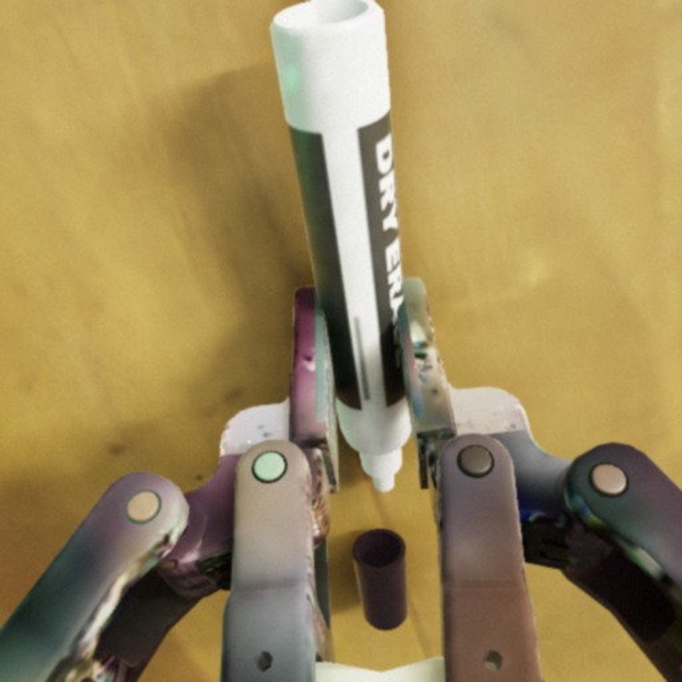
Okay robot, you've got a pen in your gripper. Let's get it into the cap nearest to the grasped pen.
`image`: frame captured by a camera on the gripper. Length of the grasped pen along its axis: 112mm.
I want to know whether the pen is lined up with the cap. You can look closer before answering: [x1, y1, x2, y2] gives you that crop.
[260, 370, 510, 620]
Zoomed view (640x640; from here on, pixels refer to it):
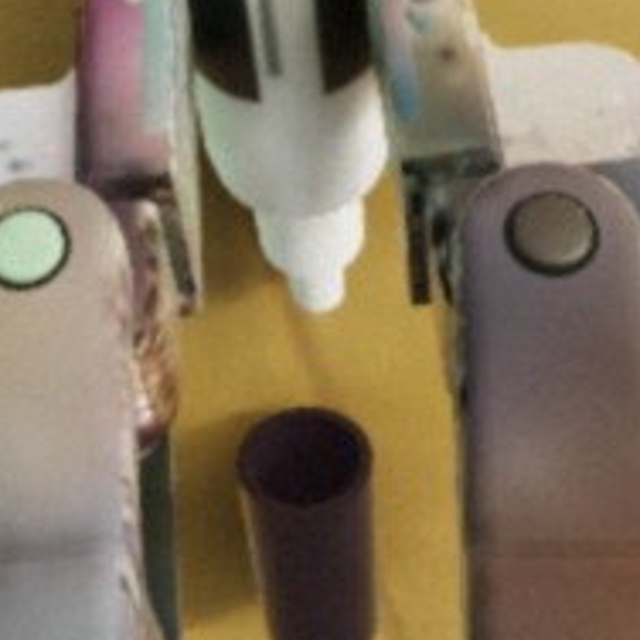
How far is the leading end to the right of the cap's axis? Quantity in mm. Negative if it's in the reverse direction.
3.2
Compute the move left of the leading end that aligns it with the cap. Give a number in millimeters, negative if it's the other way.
3.2
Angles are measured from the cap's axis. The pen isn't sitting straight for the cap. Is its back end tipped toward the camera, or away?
Toward
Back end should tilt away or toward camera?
away
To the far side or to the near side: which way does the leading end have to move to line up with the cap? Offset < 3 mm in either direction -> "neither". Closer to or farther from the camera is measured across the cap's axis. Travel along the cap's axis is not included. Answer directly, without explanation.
neither
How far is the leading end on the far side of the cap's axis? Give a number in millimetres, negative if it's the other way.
2.2
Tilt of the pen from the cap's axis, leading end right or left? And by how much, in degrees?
right, 1°
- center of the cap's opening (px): [304, 459]
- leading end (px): [318, 291]
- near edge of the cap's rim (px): [308, 505]
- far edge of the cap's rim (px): [300, 416]
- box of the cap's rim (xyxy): [249, 416, 359, 504]
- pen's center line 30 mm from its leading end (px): [292, 77]
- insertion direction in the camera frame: [0.11, 0.84, 0.53]
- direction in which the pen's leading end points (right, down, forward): [0.12, 0.76, 0.64]
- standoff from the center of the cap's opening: 21.3 mm
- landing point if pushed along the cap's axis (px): [333, 440]
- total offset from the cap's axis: 3.9 mm
